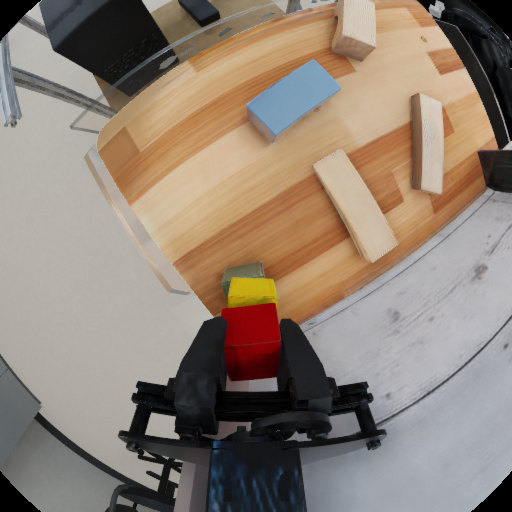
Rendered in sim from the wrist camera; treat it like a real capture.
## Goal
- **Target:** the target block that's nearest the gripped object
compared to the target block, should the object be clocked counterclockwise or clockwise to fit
clockwise
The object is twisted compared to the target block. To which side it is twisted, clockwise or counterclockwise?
Counterclockwise
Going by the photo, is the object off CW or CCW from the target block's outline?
It's off 11° CCW.
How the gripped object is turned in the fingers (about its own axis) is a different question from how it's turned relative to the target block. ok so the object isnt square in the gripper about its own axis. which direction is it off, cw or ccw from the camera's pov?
ccw
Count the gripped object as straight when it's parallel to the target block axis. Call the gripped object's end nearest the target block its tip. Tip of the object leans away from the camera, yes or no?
No
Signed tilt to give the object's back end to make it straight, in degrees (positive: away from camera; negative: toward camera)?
-8°
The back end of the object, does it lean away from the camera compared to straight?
Yes
